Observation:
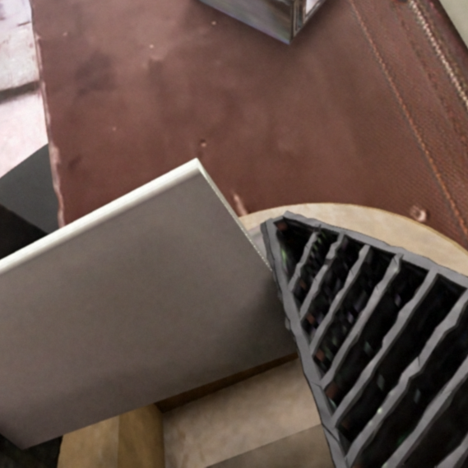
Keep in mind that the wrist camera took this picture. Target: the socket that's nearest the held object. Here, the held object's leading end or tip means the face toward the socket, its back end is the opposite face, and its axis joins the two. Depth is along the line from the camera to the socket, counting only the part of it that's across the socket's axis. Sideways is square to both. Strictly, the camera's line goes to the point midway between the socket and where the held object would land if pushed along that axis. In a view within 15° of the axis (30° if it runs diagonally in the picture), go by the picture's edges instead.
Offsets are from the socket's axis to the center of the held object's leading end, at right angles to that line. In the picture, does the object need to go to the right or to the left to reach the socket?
It needs to go to the right.

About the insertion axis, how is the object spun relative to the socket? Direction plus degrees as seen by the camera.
CW 6°

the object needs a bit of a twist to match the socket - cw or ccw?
ccw

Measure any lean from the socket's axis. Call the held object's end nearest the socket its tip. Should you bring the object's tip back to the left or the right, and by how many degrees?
The left, 3°

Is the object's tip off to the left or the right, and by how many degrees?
The right, 3°
